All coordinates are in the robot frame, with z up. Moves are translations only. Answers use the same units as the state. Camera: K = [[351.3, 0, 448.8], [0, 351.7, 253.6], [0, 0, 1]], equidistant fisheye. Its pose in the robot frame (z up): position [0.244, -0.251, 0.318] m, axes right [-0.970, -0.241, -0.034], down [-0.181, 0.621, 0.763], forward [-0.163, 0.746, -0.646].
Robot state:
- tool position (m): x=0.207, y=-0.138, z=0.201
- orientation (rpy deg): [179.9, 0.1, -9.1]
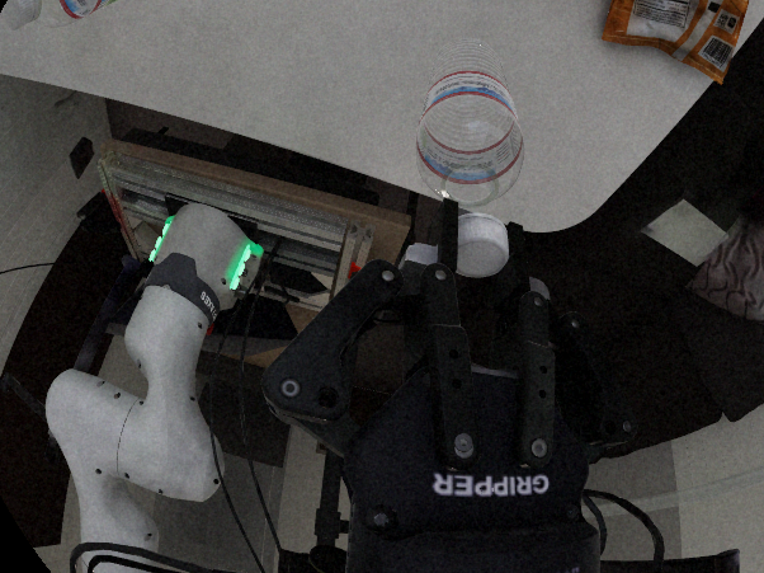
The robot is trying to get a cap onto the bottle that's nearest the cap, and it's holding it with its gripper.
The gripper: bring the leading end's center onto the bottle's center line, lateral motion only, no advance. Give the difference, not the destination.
x=0.005, y=-0.006, z=0.000
